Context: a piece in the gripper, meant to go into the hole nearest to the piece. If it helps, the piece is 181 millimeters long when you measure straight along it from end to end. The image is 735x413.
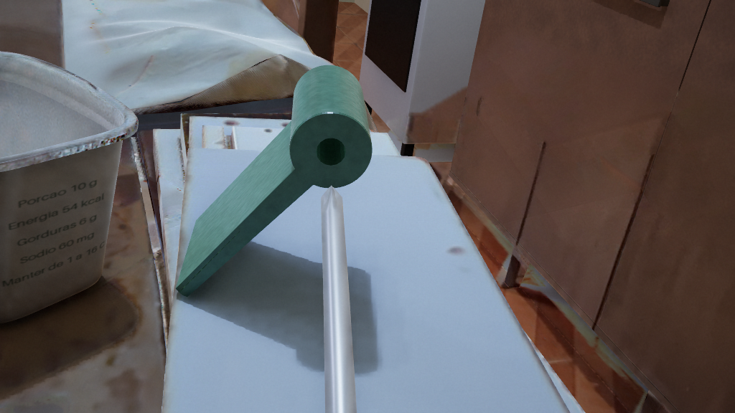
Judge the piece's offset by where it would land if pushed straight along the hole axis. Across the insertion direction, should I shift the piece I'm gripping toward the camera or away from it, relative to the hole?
I should shift it away from the camera.
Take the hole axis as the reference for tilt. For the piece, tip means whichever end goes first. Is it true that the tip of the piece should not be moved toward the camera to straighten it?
Yes
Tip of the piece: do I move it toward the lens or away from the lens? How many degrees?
Away from the lens, 5°
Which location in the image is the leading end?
[331, 186]
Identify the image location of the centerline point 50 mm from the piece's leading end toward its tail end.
[337, 339]
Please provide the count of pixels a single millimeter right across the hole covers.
3.8
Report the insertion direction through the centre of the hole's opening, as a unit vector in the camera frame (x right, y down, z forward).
[-0.06, -0.47, 0.88]
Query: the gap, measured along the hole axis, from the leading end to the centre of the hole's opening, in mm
23.9 mm
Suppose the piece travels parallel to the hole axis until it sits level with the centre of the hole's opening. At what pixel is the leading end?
[329, 145]
